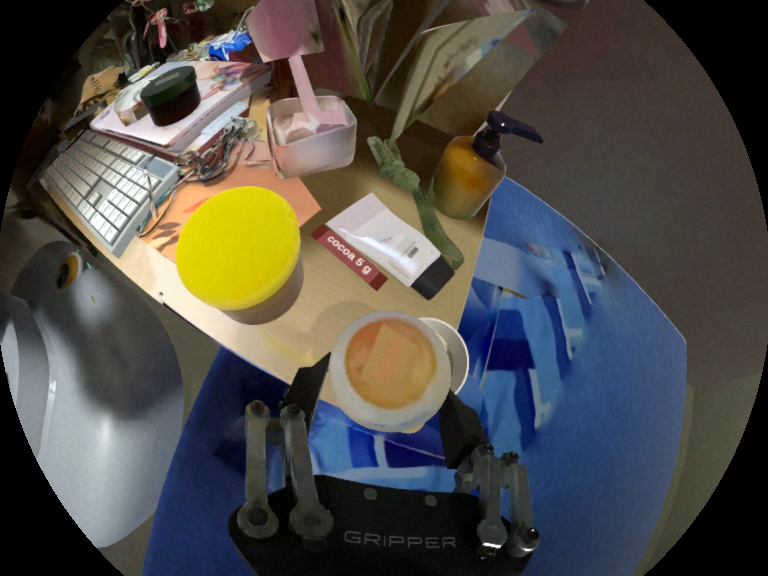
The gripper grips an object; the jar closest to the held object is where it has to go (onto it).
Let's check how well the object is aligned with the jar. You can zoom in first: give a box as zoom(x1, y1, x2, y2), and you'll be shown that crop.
zoom(150, 200, 490, 540)
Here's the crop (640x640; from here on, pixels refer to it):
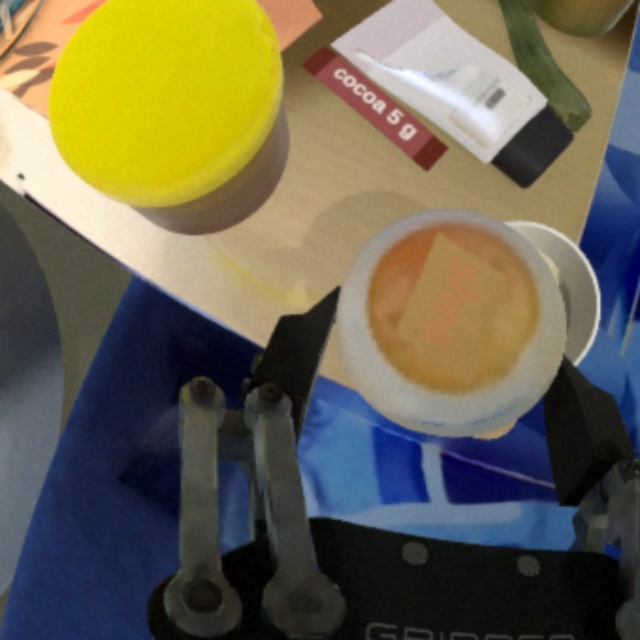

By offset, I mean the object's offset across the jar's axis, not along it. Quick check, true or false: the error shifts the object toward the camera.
True

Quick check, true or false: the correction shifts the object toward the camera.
False

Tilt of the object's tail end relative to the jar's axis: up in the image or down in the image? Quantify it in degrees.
6.6° up

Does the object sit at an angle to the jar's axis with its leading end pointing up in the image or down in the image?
Down

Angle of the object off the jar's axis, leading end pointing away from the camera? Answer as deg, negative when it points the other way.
-4.1

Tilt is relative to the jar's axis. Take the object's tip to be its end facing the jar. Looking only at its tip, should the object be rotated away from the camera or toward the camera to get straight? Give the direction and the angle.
Away from the camera, 4.1°

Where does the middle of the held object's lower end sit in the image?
(446, 326)

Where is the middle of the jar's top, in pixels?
(525, 303)

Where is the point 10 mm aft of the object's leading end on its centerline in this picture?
(454, 320)

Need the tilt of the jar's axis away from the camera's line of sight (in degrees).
20.5

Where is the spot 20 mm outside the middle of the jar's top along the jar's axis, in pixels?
(546, 297)

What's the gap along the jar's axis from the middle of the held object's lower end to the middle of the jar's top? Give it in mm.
15 mm

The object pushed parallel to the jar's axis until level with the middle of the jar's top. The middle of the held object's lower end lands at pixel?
(438, 328)

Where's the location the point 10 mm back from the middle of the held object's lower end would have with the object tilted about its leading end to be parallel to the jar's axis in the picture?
(452, 325)

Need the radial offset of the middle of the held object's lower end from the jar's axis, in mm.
33
